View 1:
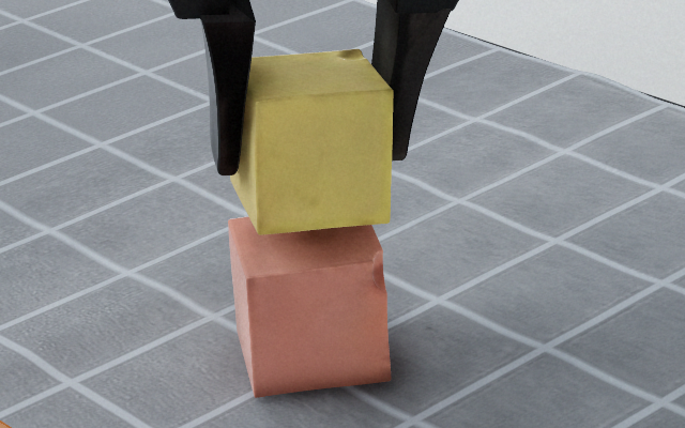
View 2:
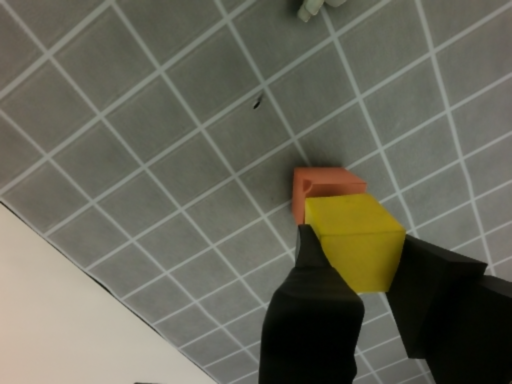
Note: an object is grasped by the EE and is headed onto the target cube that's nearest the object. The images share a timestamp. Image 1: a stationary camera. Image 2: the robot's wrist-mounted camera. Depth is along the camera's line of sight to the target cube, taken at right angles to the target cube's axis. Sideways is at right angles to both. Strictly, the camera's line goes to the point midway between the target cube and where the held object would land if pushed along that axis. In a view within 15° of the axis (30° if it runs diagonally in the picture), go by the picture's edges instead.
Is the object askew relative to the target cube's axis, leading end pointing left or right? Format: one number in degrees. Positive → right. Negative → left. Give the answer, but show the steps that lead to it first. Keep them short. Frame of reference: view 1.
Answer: Leading end at (308, 202)
30 mm back along its center line: (311, 90)
If it were straight, that would be at (302, 92)
The difference has a component of 9.7 px right
At about 4.07 px/mm, that's 9.7 / 4.07 = 2.4 mm
Its rear end leans asin(2.4 / 30) = 5° that way, so its leading end points left
Answer: -5

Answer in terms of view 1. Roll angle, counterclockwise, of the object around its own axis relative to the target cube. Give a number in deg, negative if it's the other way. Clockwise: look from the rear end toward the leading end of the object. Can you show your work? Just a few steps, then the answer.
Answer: Across its leading end, its midline runs from (242, 207) to (373, 197)
Matched to the target cube, that would run from (242, 205) to (374, 199)
So it's rolled about 4° counterclockwise
Answer: 4

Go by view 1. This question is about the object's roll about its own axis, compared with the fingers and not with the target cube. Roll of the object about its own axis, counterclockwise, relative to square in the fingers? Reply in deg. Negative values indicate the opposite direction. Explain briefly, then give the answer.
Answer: Across its leading end, its midline runs from (242, 207) to (373, 197)
Square in the fingers, that would run from (241, 204) to (375, 200)
So it's rolled about 6° counterclockwise
Answer: 6

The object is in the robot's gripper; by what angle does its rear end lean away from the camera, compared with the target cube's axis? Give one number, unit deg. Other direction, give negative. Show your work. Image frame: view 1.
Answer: Leading end at (308, 202)
30 mm back along its center line: (311, 90)
If it were straight, that would be at (302, 92)
The difference has a component of 1.9 px away from the camera
At about 1.58 px/mm, that's 1.9 / 1.58 = 1.2 mm
Its rear end leans asin(1.2 / 30) = 2° that way, so its leading end points toward the camera
Answer: 2

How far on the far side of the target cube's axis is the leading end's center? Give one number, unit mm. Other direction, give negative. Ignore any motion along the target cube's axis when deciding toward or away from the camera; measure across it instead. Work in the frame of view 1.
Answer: 3.4
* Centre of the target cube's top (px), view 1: (305, 237)
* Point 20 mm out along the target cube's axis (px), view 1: (301, 165)
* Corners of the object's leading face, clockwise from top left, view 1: (228, 180), (356, 171), (392, 225), (257, 236)
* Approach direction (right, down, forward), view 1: [0.05, 0.90, 0.44]
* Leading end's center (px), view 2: (334, 222)
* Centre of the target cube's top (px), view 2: (333, 211)
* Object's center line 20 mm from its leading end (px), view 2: (346, 244)
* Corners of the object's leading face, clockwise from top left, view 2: (304, 196), (369, 192), (362, 247), (304, 249)
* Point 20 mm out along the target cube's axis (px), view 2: (347, 229)
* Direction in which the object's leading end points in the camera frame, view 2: [0.04, -0.40, 0.91]
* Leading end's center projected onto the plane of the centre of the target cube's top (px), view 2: (330, 216)
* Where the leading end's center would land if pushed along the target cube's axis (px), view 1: (310, 230)
